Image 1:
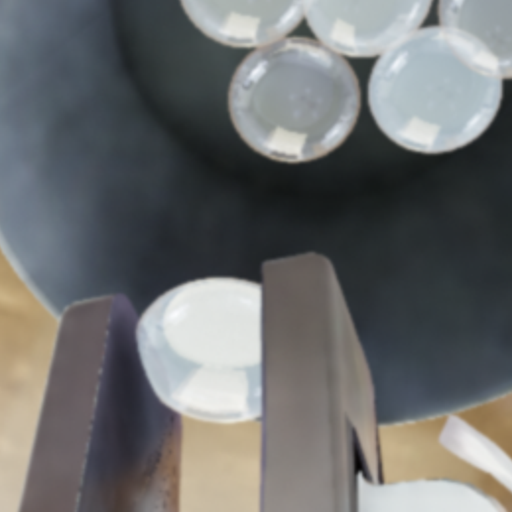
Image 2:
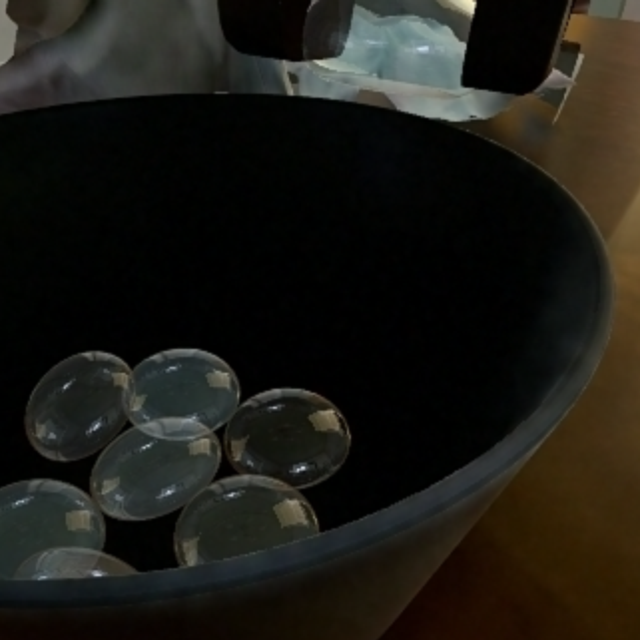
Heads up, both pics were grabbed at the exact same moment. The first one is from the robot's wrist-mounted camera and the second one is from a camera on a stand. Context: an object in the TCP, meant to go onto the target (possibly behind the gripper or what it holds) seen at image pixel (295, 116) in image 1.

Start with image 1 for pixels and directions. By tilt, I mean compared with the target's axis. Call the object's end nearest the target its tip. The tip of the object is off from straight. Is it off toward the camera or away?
toward
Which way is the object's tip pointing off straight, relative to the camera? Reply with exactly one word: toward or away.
toward
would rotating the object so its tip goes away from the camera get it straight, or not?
yes
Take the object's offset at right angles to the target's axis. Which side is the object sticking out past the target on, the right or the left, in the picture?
left
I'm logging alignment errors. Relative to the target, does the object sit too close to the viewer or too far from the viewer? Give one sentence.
It sits too far from the viewer.
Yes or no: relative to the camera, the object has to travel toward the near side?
Yes
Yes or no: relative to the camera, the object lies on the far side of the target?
Yes
